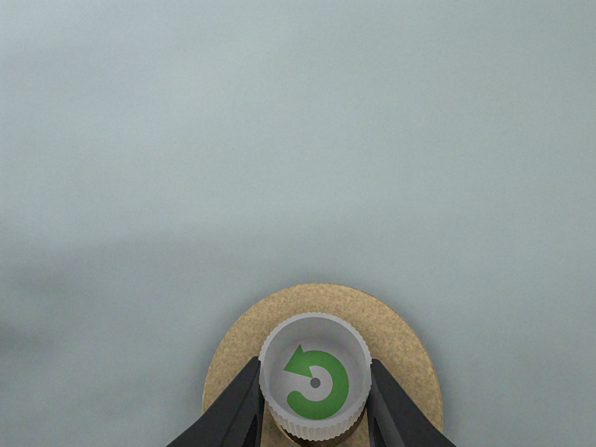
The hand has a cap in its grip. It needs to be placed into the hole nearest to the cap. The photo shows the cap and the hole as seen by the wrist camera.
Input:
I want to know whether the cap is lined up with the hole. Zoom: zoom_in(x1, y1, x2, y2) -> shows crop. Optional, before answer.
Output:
zoom_in(240, 247, 440, 447)
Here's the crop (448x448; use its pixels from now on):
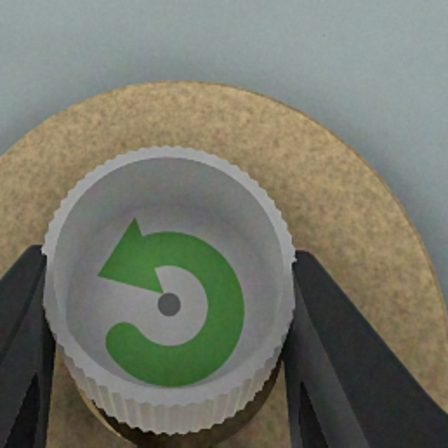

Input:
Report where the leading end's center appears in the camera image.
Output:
[168, 308]

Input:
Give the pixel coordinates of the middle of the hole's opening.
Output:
[172, 322]

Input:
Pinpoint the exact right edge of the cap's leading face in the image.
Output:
[281, 309]

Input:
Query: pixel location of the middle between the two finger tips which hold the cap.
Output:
[168, 284]

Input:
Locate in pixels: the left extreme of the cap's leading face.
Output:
[57, 308]

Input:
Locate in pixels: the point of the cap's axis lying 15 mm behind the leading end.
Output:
[167, 268]

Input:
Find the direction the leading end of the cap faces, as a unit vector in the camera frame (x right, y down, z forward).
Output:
[0.04, 0.67, 0.74]

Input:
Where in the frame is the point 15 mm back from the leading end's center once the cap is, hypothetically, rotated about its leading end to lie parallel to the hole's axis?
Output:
[157, 284]

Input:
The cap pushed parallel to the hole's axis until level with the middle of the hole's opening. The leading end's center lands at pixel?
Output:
[174, 320]

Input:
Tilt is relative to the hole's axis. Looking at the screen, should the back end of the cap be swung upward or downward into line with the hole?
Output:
downward

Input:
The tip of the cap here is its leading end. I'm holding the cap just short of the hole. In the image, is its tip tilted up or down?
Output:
Down

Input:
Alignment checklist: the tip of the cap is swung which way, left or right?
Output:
left

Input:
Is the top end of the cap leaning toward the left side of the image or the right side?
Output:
Right side

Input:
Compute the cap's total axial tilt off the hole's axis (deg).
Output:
8.8°
